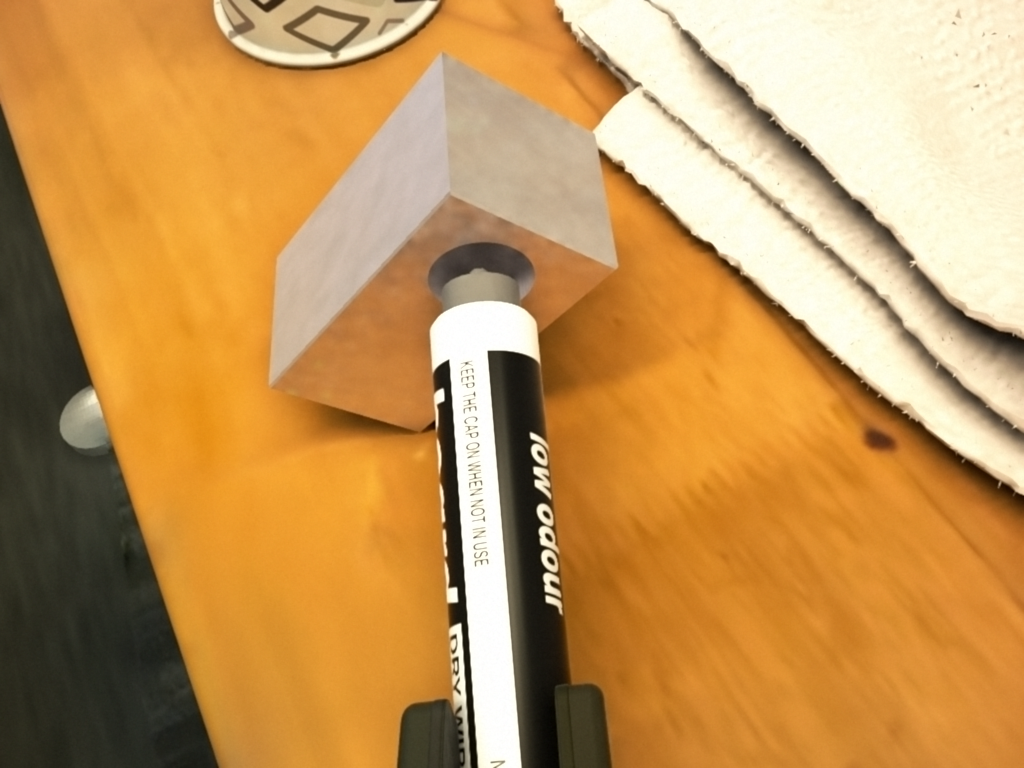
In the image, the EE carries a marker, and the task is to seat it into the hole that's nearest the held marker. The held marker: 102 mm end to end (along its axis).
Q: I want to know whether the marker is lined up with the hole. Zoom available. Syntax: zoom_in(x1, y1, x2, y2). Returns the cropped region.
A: zoom_in(240, 80, 810, 650)
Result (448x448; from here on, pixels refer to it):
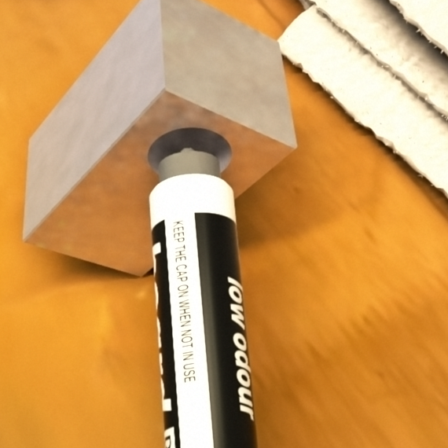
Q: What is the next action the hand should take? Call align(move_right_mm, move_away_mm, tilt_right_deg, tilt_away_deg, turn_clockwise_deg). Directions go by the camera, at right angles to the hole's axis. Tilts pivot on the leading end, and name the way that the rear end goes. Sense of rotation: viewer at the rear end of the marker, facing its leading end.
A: align(0.4, 3.1, 0, -11, 0)
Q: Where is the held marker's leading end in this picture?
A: [187, 148]
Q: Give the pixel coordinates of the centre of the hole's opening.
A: [189, 156]
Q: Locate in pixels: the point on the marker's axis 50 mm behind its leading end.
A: [206, 372]
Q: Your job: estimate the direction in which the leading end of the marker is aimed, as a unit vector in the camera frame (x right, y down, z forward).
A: [-0.08, -0.92, 0.38]
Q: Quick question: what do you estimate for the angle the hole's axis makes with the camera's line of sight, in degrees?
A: 51°
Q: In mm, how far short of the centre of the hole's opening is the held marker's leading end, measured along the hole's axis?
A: 0.4 mm
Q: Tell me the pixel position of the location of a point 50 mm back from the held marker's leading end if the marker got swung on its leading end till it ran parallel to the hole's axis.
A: [203, 357]
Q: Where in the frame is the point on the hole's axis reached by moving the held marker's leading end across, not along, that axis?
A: [190, 157]
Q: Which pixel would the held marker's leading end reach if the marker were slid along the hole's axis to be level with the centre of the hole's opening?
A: [187, 147]
